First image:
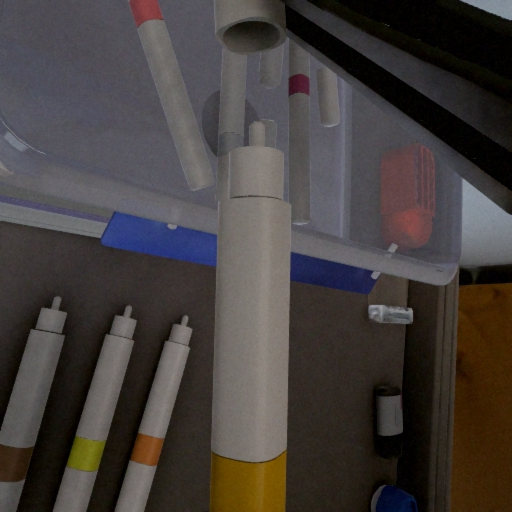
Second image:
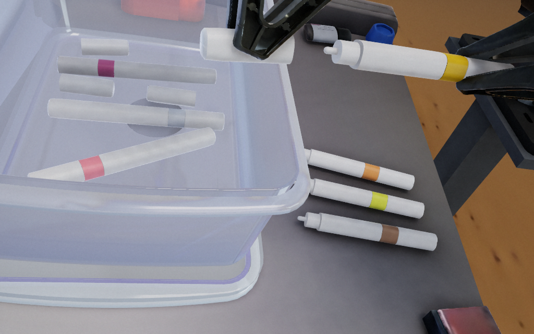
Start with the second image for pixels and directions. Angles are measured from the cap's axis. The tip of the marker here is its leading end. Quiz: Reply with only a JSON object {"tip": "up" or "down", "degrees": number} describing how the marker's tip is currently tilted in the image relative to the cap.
{"tip": "up", "degrees": 4.3}
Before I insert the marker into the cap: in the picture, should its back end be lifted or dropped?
Lifted
